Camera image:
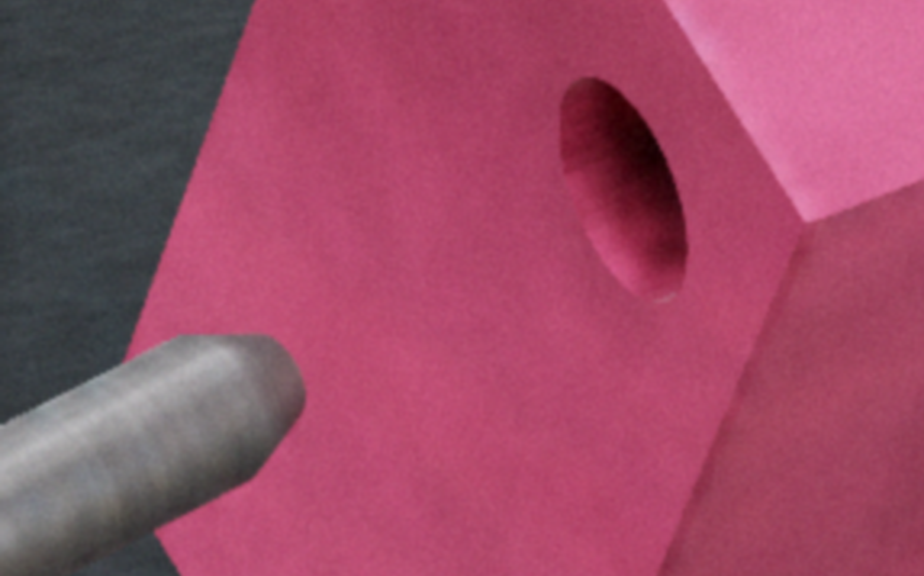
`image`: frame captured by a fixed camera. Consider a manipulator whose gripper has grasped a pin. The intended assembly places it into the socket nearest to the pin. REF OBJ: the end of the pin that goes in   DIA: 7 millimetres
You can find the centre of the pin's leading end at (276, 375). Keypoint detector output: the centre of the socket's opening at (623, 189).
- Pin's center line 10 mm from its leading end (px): (107, 463)
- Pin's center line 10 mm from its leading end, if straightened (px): (76, 453)
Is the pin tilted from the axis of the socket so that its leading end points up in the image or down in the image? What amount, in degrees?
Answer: Up, 5 degrees
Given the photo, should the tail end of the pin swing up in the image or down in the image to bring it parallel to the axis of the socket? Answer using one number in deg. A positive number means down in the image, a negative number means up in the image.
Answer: -5
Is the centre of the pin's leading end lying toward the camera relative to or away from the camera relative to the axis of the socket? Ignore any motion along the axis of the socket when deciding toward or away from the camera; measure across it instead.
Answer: Away
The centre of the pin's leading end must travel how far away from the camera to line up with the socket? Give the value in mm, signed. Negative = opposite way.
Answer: -1.6
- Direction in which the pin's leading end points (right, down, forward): [0.66, -0.37, 0.66]
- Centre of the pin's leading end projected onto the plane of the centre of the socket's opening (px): (626, 240)
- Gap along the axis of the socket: 17.8 mm
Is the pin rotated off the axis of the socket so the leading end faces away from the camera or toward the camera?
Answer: Away
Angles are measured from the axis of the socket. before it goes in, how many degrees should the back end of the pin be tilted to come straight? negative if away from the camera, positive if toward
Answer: -12°
